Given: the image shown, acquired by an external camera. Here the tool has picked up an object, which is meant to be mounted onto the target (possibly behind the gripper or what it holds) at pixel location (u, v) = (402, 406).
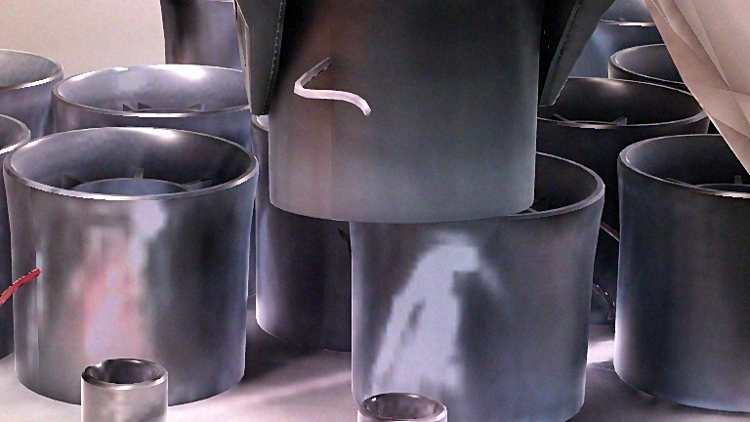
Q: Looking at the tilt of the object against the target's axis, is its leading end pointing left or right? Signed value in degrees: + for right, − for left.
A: 1

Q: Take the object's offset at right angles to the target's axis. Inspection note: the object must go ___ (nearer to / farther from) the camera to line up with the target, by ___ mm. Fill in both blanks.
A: Nearer to, 5.6 mm

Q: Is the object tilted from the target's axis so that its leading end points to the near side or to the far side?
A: Near side

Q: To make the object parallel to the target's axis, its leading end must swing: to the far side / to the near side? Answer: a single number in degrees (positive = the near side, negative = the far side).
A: -6

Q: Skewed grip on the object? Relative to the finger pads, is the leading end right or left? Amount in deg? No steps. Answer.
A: 1° left
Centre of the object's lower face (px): (401, 200)
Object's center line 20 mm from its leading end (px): (402, 99)
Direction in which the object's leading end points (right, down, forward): [-0.01, 0.98, 0.18]
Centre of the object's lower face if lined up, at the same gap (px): (408, 208)
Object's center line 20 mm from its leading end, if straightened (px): (404, 101)
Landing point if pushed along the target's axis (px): (395, 396)
